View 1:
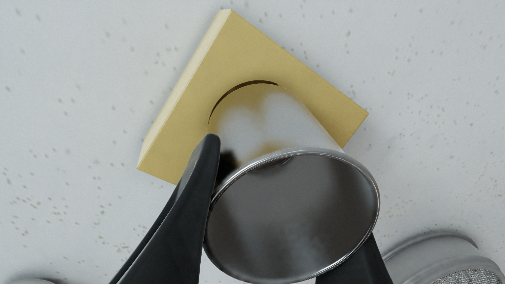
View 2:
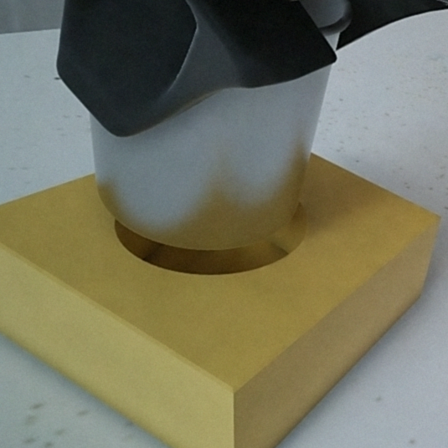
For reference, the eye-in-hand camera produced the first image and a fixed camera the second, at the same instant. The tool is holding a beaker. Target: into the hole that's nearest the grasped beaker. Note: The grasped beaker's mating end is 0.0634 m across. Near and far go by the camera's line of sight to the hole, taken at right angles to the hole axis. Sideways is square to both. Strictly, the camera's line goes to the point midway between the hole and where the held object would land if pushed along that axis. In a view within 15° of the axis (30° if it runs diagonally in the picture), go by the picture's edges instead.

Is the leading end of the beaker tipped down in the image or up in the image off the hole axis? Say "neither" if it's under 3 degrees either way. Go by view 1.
up

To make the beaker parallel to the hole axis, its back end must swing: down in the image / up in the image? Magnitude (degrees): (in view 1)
6.2 degrees up

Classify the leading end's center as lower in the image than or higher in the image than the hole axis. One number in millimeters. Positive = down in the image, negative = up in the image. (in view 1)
-4

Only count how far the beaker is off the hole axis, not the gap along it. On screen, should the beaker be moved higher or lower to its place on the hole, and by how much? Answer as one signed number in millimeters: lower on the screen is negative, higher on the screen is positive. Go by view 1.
-4 mm

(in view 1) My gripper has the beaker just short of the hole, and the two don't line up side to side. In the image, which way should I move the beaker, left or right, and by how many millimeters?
Right, 2 mm

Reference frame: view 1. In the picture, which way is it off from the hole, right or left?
left

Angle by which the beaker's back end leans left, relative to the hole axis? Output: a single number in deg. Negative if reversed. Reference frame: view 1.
+4.7
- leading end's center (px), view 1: [258, 130]
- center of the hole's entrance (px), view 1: [256, 128]
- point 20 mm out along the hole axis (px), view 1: [264, 140]
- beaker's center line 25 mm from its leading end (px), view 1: [265, 151]
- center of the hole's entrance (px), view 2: [218, 218]
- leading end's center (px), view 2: [205, 193]
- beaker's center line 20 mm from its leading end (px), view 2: [209, 148]
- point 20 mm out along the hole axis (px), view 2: [217, 173]
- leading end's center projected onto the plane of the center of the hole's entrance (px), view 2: [206, 220]
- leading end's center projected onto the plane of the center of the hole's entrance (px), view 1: [253, 124]
